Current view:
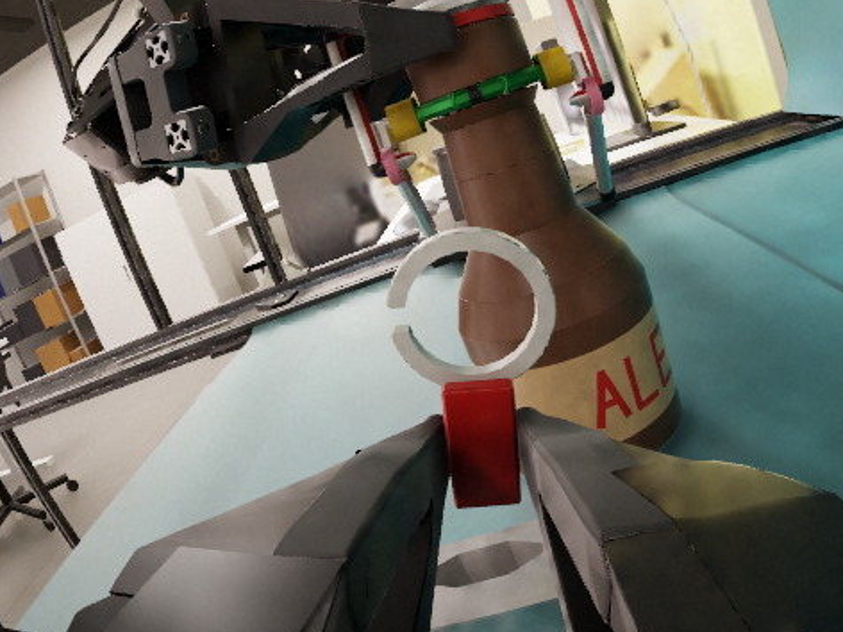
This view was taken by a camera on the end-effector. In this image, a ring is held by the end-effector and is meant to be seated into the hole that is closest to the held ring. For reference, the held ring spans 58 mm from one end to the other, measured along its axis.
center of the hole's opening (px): (482, 563)
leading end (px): (487, 494)
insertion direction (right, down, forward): [0.33, 0.90, 0.27]
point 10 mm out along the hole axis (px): (467, 532)
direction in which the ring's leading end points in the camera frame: [0.07, 0.95, 0.31]
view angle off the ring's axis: 54 deg
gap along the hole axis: 0.0186 m
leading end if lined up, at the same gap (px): (453, 503)
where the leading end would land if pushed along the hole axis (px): (515, 555)
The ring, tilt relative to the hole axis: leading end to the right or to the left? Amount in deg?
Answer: left, 14 deg
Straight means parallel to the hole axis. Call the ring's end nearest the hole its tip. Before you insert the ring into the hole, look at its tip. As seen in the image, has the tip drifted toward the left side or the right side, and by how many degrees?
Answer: The left side, 14 degrees
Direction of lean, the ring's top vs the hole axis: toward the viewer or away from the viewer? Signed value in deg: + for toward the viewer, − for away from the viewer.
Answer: 6
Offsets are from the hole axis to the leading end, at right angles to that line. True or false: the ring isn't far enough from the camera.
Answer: True
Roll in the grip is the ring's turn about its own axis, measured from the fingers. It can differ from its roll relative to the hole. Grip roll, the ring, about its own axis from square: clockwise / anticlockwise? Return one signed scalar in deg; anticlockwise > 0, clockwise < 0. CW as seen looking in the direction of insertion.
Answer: 0
